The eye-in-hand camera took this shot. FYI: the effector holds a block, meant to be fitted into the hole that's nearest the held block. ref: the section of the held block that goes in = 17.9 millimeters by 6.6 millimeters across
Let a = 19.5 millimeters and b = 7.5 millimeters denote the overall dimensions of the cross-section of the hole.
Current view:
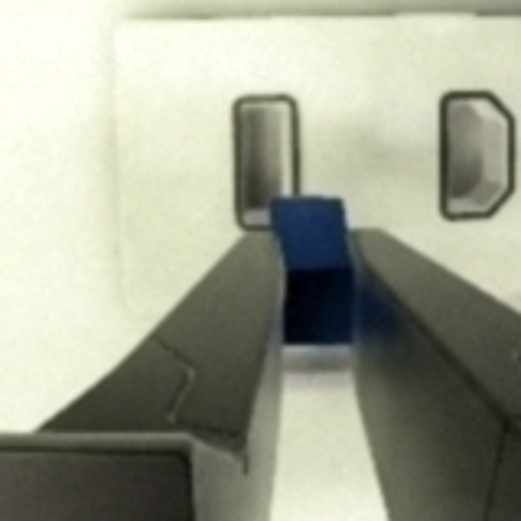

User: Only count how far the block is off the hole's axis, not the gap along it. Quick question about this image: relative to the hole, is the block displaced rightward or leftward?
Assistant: It's displaced rightward.

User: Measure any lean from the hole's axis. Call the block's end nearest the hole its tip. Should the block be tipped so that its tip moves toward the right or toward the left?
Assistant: Its tip should move toward the left.

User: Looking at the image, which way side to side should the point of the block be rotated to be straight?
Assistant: Left

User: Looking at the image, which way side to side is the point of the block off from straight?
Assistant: Right

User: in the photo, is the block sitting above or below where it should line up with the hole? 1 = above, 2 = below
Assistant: 2

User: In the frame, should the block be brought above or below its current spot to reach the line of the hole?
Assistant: Above

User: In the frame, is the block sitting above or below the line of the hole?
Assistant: Below
